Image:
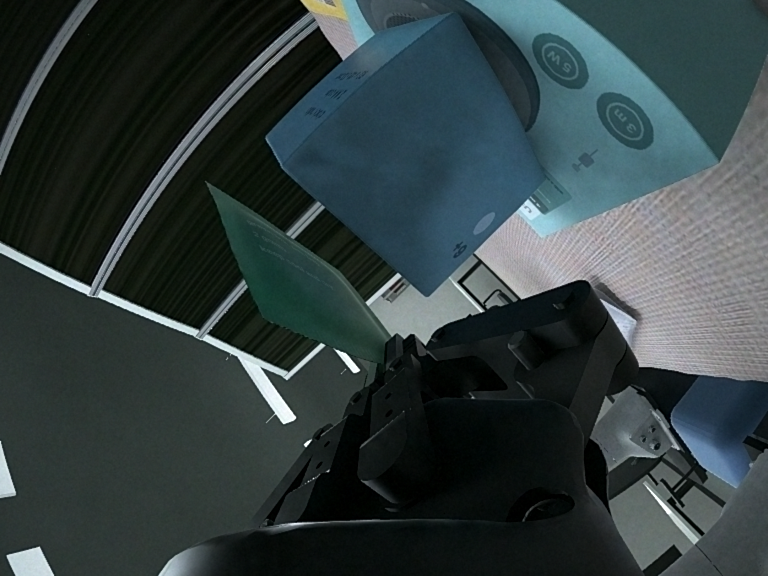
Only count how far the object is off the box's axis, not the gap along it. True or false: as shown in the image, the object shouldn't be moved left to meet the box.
False

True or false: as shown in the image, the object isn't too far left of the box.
True

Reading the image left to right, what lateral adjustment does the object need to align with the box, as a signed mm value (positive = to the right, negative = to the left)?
-14.1 mm
